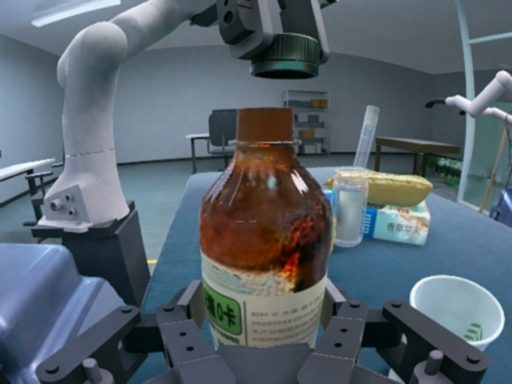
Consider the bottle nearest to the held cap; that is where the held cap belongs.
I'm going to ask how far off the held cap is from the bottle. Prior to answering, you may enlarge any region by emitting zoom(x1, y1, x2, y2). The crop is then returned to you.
zoom(230, 0, 380, 150)
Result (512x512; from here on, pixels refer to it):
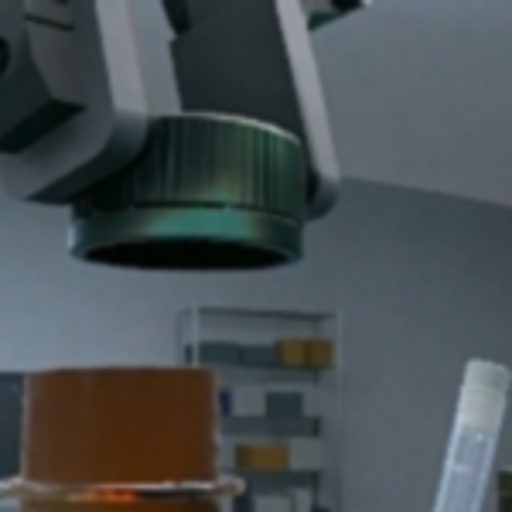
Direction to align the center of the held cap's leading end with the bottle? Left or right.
Left
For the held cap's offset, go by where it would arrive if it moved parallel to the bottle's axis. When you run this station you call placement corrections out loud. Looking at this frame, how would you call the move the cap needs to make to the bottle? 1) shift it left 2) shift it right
1
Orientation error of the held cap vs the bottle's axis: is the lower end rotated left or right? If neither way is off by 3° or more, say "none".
none
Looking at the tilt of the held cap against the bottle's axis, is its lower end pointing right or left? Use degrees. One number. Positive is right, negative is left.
-1
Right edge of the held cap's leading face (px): [301, 261]
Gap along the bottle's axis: 15.8 mm
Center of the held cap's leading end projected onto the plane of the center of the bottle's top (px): [188, 372]
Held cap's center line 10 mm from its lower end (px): [186, 185]
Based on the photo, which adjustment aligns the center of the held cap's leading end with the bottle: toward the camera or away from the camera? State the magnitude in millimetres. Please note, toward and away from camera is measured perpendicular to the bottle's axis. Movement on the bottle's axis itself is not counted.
Hard to tell from this view: somewhere between 12.0 mm toward and 17.0 mm away. I'd look again from closer, or from another side.
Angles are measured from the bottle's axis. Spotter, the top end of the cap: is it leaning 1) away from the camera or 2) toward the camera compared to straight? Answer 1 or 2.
2
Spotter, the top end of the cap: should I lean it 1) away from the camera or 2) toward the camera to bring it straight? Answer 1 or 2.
1
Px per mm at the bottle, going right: 7.7
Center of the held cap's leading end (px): [186, 256]
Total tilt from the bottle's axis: 2°
